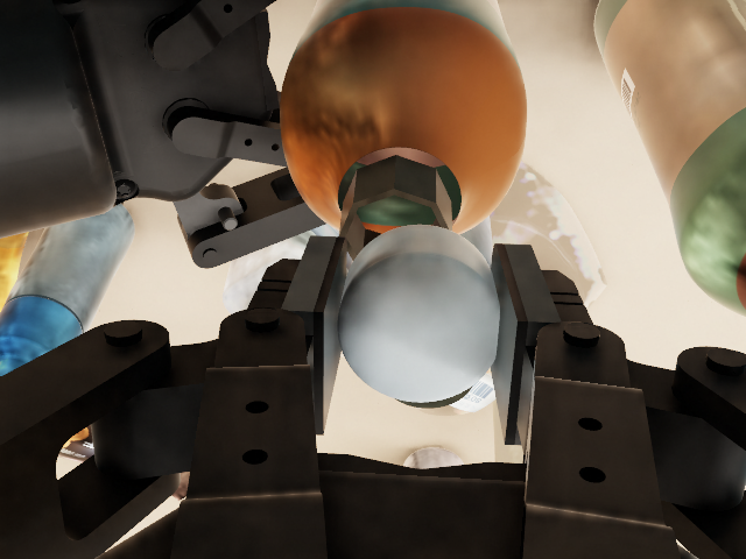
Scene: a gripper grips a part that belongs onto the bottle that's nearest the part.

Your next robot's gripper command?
Tilt the part's tail end 17° further from the camera, pivoting on its leading end. Move the part 5.2 mm to the left. Then slide it straight on.
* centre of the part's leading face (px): [419, 294]
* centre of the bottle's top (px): [395, 236]
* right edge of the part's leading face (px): [495, 296]
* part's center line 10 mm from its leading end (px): [419, 315]
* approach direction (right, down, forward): [0.05, -0.64, 0.77]
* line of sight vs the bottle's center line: 37°
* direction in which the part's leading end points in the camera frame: [0.05, -0.38, 0.92]
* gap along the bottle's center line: 18.6 mm
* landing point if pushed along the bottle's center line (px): [419, 237]
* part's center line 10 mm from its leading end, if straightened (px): [419, 329]
